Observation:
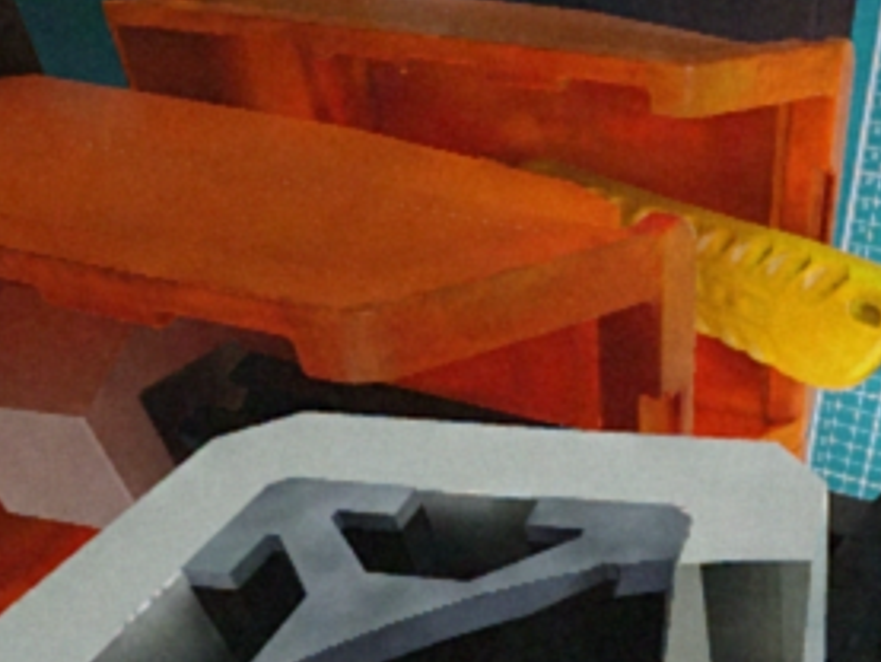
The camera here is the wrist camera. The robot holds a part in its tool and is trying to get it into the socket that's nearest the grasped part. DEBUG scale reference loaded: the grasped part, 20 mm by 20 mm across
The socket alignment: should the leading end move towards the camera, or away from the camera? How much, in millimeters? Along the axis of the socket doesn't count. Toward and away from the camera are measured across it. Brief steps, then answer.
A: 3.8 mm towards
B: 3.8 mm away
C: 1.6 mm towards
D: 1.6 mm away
Leading end at [248, 427], socket at [215, 417]
Gap along the axis ≈ 3.4 mm
Pushed straight in, it lands at [233, 425]
Its miss has a component of 18.6 px away from the camera
Scale that way ≈ 4.96 px/mm
Offset = 18.6 / 4.96 = 3.8 mm
Answer: A
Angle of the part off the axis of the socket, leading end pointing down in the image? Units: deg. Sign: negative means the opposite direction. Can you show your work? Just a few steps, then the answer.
Leading end at [248, 427]
10 mm back along its center line: [290, 438]
If it were straight, that would be at [291, 432]
The difference has a component of 6.9 px down in the image
At about 5.71 px/mm, that's 6.9 / 5.71 = 1.2 mm
Its back end leans asin(1.2 / 10) = 7° that way, so its leading end points up in the image
Answer: -7
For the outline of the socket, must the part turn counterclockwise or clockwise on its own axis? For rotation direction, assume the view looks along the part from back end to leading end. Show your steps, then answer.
Across its leading end, its midline runs from [210, 469] to [284, 387]
Matched to the socket, that would run from [200, 455] to [291, 400]
So it's rolled about 18° counterclockwise
Answer: Clockwise
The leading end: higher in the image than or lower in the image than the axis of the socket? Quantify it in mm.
1.0 mm lower
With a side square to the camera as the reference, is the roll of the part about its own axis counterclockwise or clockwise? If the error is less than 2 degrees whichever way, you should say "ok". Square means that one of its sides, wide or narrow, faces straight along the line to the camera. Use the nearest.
Clockwise
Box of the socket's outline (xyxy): [135, 337, 282, 500]
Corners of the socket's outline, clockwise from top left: [135, 393], [236, 337], [282, 438], [195, 500]
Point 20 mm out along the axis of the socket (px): [304, 427]
